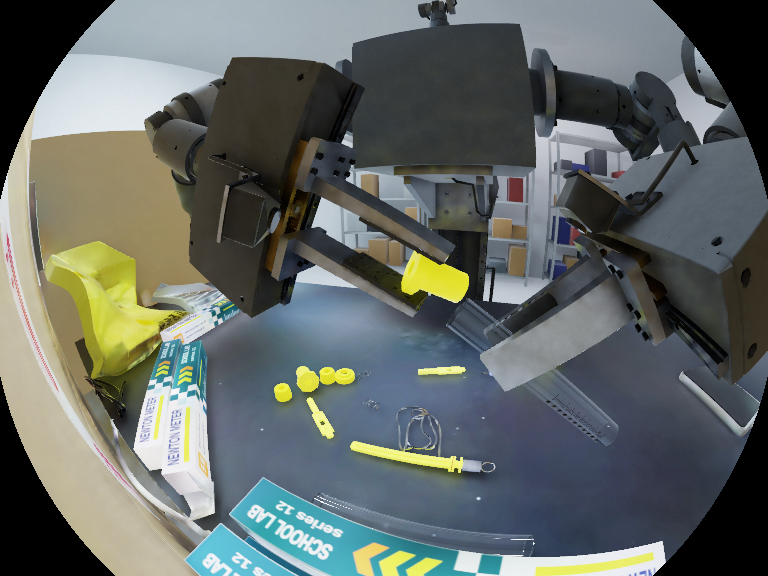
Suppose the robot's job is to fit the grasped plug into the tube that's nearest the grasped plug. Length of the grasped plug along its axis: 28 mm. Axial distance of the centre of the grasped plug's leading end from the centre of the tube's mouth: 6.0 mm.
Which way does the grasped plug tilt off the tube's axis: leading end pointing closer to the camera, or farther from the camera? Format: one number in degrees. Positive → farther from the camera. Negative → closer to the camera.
19
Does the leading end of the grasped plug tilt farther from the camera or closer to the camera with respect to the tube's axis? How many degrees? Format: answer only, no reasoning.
19° farther
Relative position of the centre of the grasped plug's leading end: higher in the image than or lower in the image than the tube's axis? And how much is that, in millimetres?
10.9 mm higher
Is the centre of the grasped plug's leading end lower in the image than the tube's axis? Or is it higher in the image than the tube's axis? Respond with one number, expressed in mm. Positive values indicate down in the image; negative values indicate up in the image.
-10.9
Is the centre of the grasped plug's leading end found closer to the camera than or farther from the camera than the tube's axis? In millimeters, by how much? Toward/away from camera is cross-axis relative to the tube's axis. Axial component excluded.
Hard to tell from this view: probably between 17.0 mm closer and 0.0 mm. I'd look again from closer, or from another side.
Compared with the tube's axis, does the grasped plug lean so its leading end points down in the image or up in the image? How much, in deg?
14° up
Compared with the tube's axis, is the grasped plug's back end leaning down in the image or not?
Yes
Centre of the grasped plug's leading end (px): [460, 288]
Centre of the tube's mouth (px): [456, 311]
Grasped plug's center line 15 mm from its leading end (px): [435, 277]
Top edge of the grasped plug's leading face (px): [467, 274]
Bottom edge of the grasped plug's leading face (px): [454, 302]
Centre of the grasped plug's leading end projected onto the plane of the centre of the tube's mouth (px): [470, 295]
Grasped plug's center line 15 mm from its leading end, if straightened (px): [437, 270]
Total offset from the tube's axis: 11.2 mm
